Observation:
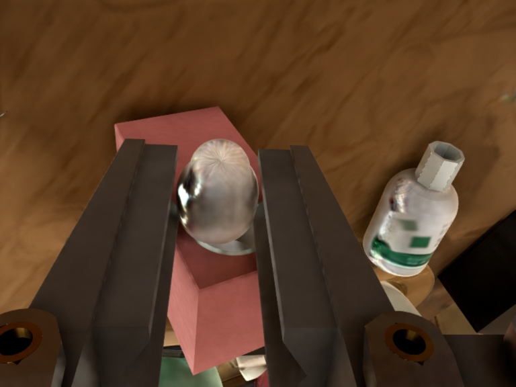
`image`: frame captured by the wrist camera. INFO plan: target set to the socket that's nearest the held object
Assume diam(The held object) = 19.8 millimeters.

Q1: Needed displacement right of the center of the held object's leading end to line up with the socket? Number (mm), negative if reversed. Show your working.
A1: Leading end at (216, 210), socket at (231, 221)
Gap along the axis ≈ 4.0 mm
Pushed straight in, it lands at (215, 221)
Its miss has a component of 16.6 px left
Scale that way ≈ 3.82 px/mm
Offset = 16.6 / 3.82 = 4.3 mm
Answer: 4.3
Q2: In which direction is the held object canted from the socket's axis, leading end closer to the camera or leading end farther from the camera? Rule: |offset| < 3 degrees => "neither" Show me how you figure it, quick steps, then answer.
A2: If it were straight, the held object would be seen about 46° from end-on
It's seen about 19° from end-on
Its tail end leans 46 - 19 = 27° closer to the camera, so its leading end points farther from the camera
Answer: Farther
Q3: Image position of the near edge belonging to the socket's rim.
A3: (229, 251)
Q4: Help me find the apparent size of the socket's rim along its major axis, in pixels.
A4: 79 px
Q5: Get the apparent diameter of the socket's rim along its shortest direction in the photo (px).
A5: 55 px
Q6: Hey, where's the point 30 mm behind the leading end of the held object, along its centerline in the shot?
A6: (223, 161)
